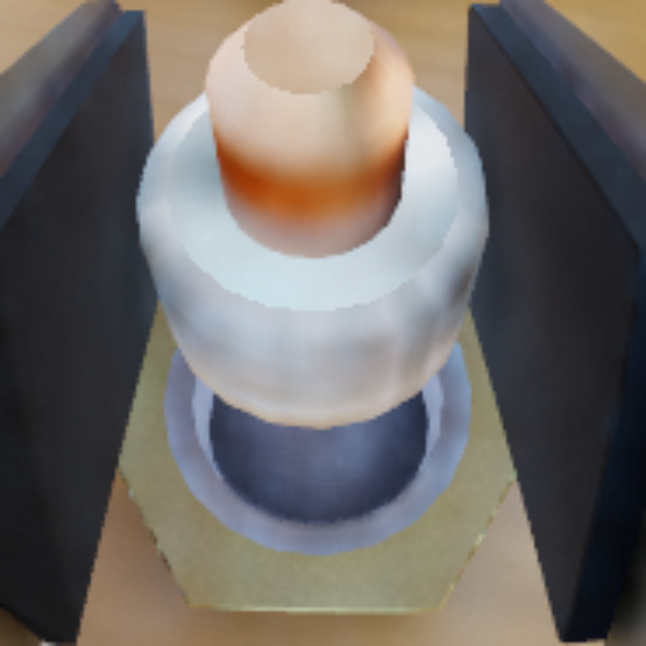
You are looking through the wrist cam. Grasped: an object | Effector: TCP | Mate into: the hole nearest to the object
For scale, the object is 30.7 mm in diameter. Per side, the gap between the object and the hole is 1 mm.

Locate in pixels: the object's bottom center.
[316, 285]
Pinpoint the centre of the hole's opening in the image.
[317, 400]
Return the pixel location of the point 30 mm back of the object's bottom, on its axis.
[309, 98]
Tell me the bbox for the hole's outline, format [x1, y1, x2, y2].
[194, 284, 441, 523]
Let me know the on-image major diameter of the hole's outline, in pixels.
248 px
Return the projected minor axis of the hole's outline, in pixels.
239 px
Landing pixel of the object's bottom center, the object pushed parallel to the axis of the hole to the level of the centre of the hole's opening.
[318, 362]
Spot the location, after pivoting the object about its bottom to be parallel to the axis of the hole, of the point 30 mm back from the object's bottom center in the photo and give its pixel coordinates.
[312, 149]
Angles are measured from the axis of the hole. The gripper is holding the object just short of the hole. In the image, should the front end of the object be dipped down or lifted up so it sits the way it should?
up
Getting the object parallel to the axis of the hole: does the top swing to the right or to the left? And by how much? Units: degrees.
0 deg
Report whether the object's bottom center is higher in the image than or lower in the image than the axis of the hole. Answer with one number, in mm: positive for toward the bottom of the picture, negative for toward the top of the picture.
-5.2
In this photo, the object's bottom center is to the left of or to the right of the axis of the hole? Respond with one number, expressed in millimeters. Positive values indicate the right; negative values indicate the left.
0.1
